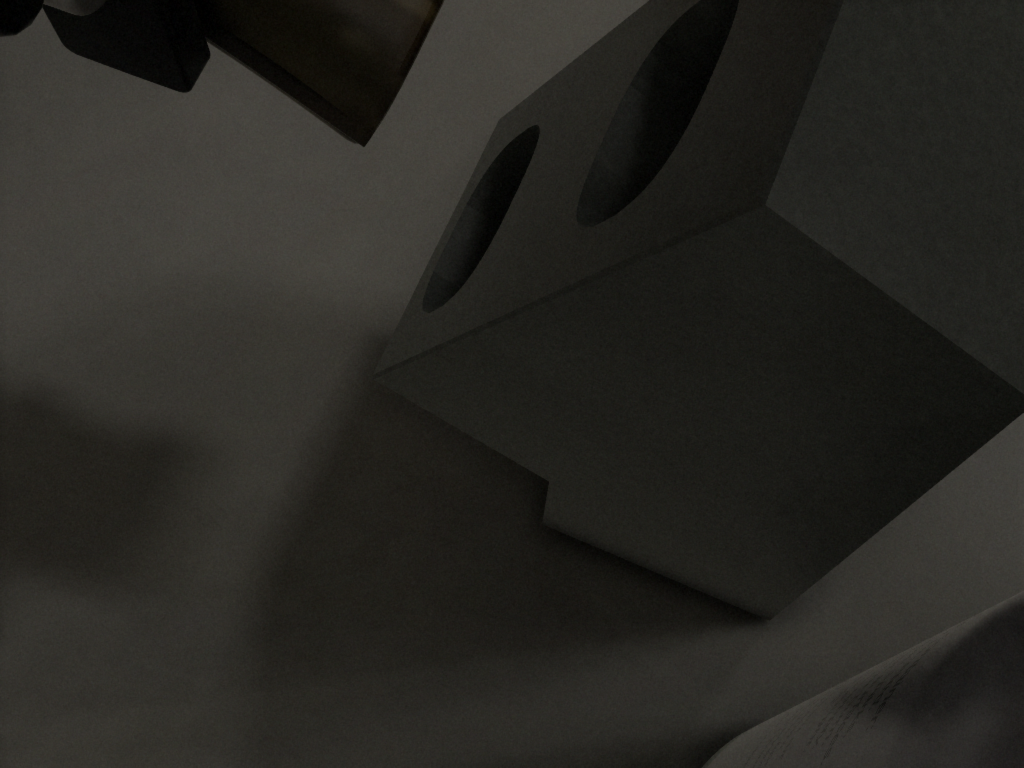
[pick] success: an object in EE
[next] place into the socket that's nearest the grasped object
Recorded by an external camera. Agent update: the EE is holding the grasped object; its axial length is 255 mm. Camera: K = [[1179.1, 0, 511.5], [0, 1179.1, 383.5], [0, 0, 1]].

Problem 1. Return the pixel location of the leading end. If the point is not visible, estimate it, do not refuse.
x=411, y=60
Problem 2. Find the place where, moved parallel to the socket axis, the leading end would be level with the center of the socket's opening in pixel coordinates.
x=541, y=150
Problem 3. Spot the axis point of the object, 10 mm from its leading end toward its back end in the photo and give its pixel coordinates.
x=355, y=26
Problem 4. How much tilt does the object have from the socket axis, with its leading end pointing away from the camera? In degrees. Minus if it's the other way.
-4
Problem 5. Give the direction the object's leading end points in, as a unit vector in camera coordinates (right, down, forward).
[0.85, 0.46, 0.26]
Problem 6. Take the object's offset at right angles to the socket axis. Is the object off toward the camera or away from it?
toward
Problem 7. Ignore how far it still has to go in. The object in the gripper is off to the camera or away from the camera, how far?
To the camera, 10.3 mm.
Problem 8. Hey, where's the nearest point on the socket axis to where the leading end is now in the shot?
x=354, y=136
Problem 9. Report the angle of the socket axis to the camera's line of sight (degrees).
77
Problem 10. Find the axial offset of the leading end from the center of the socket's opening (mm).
25.7
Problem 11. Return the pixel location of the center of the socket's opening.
x=479, y=218
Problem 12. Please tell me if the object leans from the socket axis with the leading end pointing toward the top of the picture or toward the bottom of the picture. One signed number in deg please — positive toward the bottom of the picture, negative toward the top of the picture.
-4
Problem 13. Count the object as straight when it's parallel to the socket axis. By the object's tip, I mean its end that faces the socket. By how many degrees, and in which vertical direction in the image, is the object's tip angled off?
4° up
